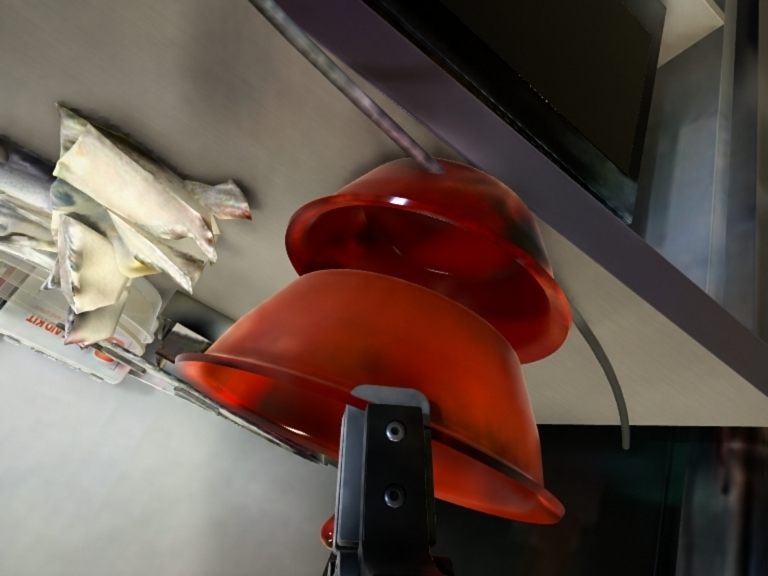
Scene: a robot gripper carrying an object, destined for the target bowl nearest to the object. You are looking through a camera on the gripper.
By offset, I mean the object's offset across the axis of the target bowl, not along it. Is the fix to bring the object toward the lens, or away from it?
Away from the lens, 28 mm.
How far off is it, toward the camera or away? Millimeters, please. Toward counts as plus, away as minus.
+28 mm
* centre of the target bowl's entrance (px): (416, 298)
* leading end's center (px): (402, 331)
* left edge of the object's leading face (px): (299, 292)
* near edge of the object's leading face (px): (421, 282)
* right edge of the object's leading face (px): (508, 372)
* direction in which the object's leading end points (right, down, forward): [0.34, -0.83, 0.44]
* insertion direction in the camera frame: [0.36, -0.83, 0.43]
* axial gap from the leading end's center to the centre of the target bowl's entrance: 32 mm
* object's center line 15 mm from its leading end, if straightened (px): (390, 360)
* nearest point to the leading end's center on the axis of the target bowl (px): (396, 351)
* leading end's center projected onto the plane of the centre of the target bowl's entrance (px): (424, 274)
